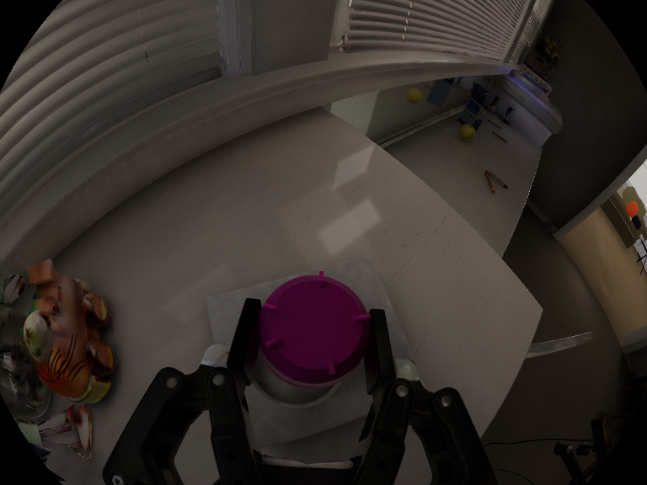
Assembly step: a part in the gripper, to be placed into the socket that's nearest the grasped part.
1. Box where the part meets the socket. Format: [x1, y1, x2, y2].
[120, 215, 390, 485]
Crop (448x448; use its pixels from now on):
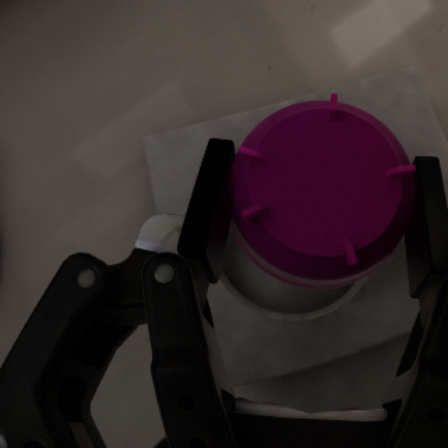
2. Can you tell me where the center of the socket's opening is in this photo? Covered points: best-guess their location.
(292, 238)
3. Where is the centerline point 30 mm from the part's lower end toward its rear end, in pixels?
(325, 180)
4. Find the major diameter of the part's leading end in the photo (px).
181 px
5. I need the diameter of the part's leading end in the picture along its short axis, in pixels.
173 px
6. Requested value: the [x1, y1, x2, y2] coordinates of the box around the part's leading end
[227, 114, 407, 289]
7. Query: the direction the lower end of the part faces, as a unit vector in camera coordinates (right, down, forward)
[-0.10, 0.51, 0.86]
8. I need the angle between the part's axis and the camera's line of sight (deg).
10°
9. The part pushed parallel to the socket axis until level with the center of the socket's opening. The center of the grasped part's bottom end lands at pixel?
(314, 207)
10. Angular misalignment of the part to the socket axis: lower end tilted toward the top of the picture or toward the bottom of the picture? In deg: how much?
Down, 1°
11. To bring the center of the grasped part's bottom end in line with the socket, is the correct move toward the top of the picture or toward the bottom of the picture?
Down
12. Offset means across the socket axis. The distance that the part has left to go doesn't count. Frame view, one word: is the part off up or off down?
up
